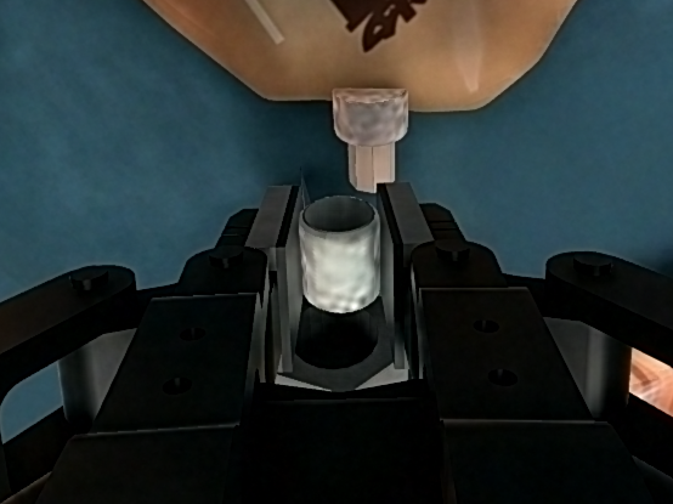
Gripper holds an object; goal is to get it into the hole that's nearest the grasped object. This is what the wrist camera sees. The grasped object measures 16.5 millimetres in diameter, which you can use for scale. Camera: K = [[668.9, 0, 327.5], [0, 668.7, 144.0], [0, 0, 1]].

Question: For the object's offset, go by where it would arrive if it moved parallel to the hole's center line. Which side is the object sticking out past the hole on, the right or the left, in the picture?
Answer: right
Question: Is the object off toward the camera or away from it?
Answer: away
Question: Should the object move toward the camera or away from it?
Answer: toward
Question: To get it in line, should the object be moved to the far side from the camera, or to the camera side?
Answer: To the camera side, 4.6 mm.
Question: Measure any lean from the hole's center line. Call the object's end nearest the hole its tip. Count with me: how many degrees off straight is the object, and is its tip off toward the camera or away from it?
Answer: 5 degrees, toward the camera.
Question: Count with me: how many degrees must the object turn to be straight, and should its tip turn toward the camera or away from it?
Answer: 5 degrees, away from the camera.
